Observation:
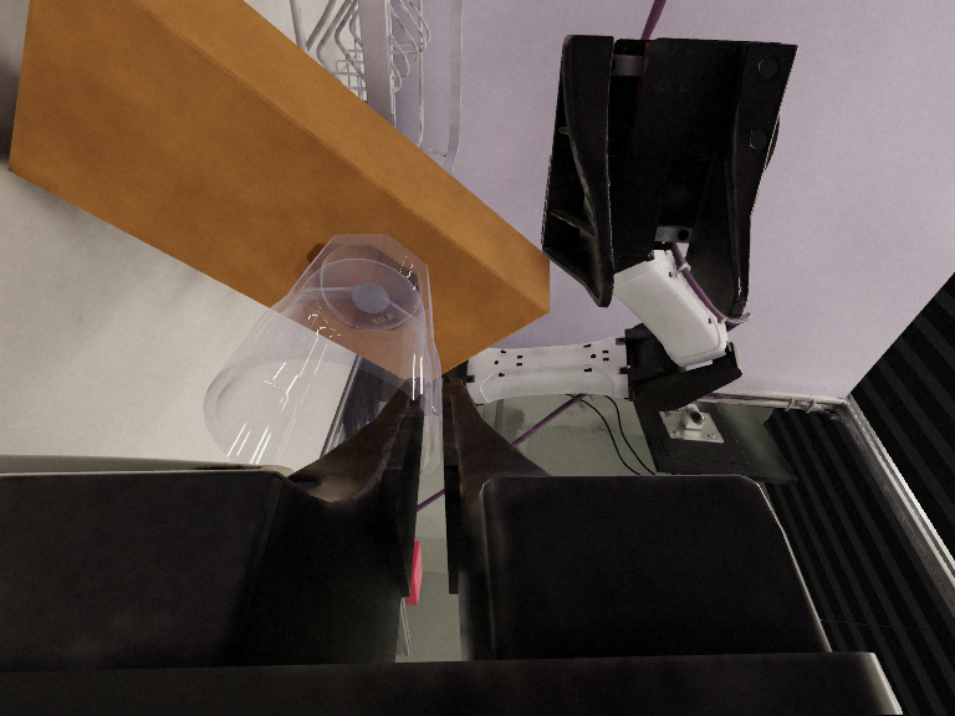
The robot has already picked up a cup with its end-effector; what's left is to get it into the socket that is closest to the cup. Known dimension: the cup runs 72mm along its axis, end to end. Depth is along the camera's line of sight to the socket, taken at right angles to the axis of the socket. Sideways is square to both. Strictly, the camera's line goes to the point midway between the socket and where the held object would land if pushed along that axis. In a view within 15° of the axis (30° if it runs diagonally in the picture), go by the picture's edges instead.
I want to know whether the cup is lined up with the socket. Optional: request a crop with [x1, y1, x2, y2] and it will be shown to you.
[110, 70, 610, 570]
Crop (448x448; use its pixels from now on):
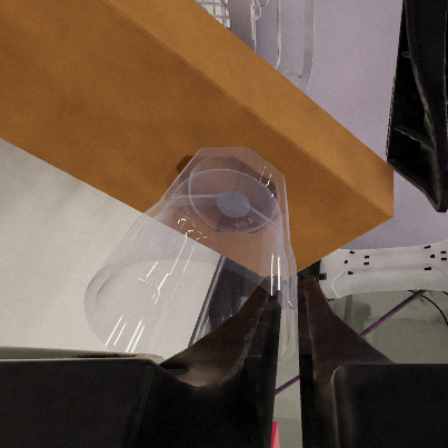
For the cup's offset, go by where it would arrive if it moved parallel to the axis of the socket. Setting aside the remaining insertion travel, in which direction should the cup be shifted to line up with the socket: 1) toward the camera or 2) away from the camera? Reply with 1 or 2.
2
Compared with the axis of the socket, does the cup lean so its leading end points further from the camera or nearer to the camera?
Further
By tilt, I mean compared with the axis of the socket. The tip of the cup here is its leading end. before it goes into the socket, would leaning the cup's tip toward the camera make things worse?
no
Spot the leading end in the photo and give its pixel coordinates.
(234, 193)
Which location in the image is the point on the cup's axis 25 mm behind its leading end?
(223, 230)
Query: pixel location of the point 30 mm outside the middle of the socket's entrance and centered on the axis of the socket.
(207, 250)
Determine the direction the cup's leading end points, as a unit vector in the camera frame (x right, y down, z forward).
[0.01, -0.68, 0.73]
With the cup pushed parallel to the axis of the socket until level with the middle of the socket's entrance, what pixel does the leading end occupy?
(238, 181)
